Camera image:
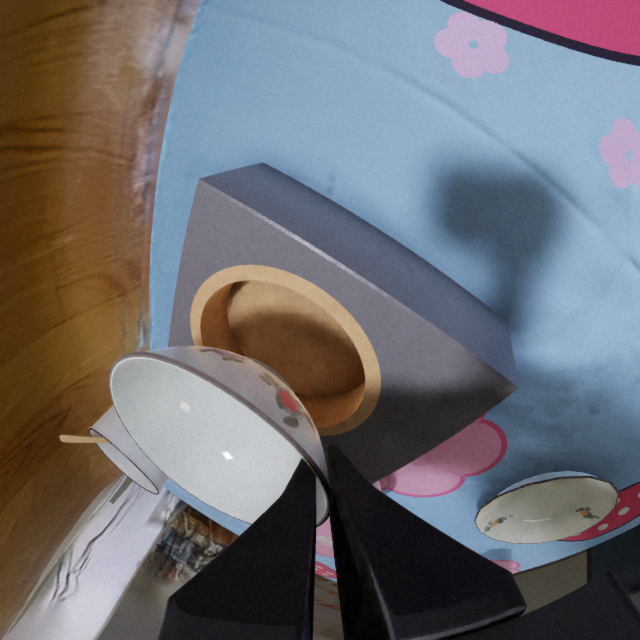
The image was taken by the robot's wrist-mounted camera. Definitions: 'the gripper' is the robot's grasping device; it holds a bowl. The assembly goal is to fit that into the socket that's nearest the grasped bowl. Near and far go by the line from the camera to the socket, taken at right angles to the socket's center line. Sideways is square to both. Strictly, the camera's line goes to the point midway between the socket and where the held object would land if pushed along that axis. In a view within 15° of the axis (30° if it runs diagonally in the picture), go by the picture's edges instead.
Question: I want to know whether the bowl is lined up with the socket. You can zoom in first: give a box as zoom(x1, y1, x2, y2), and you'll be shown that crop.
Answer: zoom(120, 170, 470, 520)
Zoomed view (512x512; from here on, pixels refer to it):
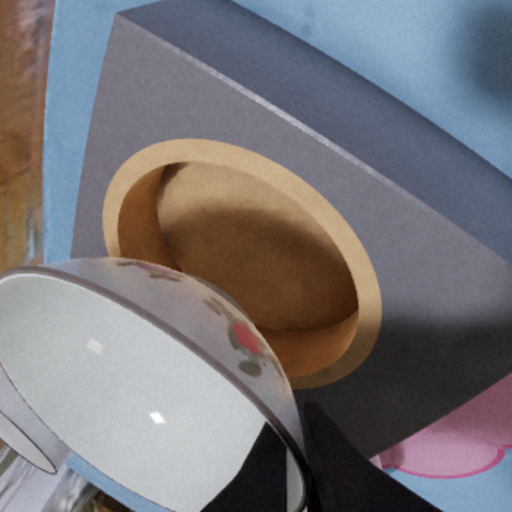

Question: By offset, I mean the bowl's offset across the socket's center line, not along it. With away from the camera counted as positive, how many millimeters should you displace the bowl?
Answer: -7.1 mm

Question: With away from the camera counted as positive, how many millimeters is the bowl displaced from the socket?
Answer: 7.1 mm

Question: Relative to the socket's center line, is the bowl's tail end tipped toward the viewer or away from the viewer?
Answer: toward

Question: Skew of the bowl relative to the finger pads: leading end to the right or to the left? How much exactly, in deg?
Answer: right, 21 degrees
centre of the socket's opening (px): [226, 285]
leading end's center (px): [196, 329]
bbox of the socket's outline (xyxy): [117, 161, 358, 377]
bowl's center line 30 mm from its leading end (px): [140, 407]
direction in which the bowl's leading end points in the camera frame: [0.32, -0.48, 0.81]
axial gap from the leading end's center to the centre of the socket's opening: 13.7 mm
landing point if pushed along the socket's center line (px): [218, 298]
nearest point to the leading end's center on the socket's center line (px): [203, 316]
